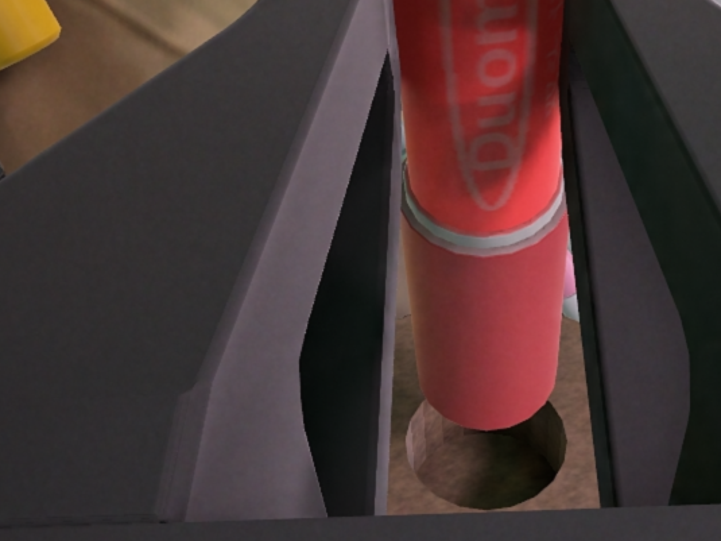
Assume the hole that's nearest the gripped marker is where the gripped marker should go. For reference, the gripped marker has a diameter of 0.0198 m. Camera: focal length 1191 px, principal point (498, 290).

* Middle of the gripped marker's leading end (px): (487, 370)
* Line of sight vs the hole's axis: 35 degrees

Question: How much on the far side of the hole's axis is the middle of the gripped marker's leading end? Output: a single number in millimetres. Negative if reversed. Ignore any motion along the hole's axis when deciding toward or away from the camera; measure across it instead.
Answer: 0

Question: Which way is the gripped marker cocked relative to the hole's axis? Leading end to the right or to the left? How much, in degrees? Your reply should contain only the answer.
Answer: 1 degree right
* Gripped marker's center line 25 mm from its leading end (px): (485, 274)
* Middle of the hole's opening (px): (486, 440)
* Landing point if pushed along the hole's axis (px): (486, 439)

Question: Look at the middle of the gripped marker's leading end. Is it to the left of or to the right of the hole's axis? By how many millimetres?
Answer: 0 mm

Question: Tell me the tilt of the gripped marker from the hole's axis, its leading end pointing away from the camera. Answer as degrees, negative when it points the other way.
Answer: +9

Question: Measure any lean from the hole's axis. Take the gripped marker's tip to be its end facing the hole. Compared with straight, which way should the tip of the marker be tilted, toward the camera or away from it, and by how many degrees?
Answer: Toward the camera, 9°
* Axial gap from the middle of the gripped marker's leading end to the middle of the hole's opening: 17 mm
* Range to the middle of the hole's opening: 18.5 cm
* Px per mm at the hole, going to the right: 6.5
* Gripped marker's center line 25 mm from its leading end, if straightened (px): (487, 249)
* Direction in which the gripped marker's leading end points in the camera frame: [0.00, 0.54, 0.84]
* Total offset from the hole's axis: 0 mm
